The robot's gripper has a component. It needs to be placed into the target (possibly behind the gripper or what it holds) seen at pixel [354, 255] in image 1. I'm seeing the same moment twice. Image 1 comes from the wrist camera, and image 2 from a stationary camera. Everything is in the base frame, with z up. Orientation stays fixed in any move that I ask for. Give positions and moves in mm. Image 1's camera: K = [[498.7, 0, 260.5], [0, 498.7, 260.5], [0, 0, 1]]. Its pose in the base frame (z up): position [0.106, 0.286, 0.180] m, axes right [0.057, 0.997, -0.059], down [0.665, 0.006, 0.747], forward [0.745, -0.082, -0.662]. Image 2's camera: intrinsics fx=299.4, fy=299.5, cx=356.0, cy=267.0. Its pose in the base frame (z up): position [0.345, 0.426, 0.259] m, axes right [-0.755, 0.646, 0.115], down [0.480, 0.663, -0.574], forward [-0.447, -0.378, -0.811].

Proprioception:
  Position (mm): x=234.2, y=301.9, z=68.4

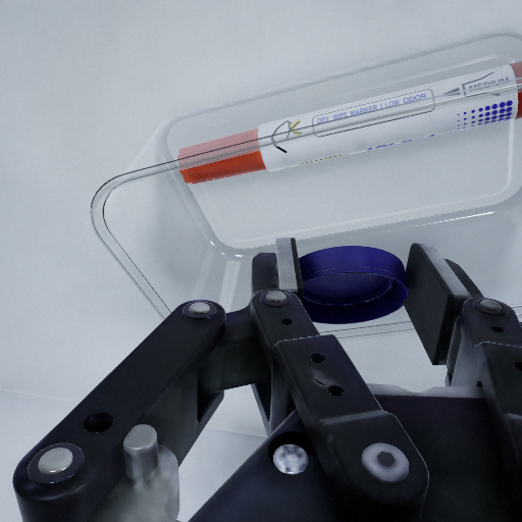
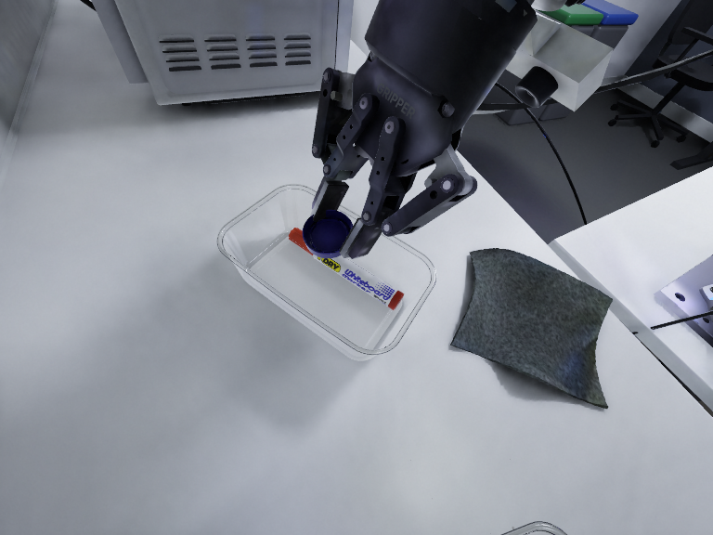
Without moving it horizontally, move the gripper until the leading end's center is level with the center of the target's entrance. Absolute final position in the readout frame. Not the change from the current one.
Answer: x=234.2, y=301.9, z=54.9
